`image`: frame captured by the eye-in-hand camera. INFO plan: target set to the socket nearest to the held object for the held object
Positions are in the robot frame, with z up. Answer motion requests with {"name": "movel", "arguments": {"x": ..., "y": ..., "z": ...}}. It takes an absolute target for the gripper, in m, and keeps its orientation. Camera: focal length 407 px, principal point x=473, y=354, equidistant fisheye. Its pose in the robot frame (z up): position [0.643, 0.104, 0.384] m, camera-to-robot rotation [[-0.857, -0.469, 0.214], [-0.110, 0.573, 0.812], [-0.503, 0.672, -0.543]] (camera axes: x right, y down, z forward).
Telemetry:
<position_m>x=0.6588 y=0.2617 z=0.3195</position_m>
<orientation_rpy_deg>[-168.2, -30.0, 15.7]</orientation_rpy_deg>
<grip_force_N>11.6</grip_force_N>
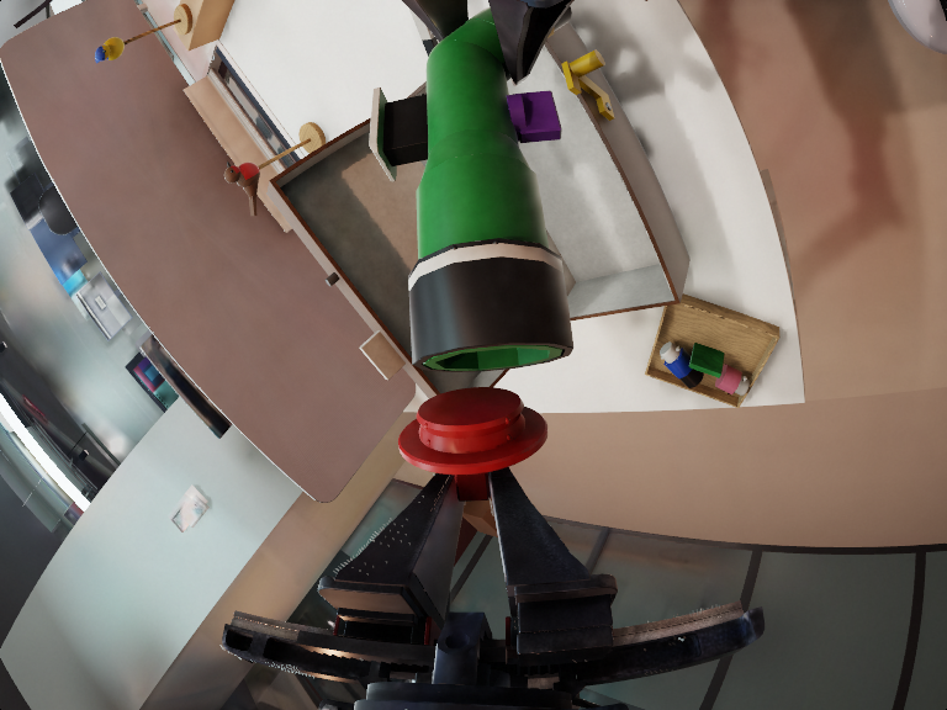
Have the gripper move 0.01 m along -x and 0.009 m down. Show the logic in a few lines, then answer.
Now at x=0.6588 y=0.2617 z=0.3195
Move by x=-0.0100 y=0.0000 z=-0.0090
x: 0.6588 - 0.0100 = 0.6488
y: 0.2617 + 0.0000 = 0.2617
z: 0.3195 - 0.0090 = 0.3105
Final answer: {"name": "movel", "arguments": {"x": 0.6488, "y": 0.2617, "z": 0.3105}}
